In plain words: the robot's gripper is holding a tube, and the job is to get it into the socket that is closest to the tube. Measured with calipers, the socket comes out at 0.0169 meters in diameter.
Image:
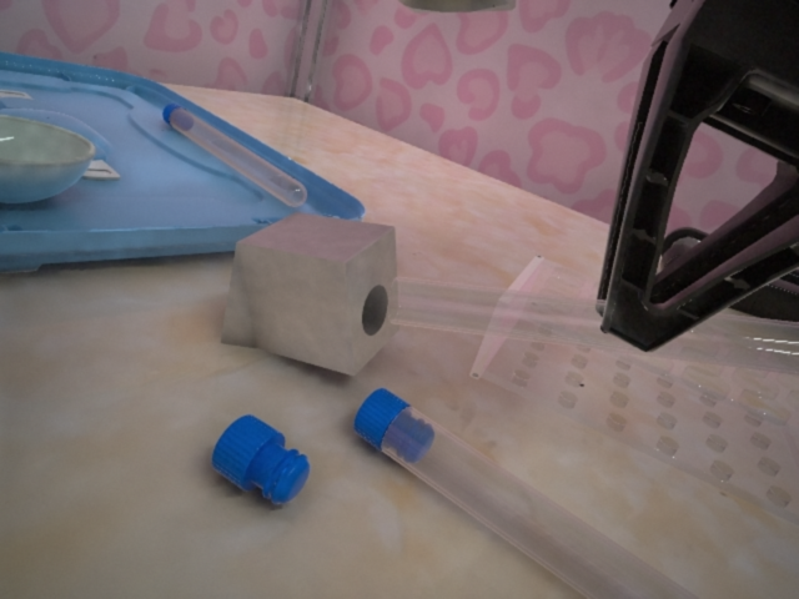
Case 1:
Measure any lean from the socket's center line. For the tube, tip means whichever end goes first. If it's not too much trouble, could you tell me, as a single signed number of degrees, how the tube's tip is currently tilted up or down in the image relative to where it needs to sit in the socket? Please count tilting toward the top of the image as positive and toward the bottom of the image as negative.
-5°
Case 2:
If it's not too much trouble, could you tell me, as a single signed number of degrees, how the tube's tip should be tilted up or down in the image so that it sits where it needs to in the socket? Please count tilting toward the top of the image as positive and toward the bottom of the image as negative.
+5°
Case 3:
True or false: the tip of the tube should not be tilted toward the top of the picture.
False
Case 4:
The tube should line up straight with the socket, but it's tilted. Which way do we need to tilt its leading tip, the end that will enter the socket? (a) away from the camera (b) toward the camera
a
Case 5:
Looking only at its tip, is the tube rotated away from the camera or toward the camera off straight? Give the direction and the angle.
Toward the camera, 11°
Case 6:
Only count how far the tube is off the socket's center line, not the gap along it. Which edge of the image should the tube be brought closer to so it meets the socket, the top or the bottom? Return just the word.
bottom
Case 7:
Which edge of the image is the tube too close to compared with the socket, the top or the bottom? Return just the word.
top
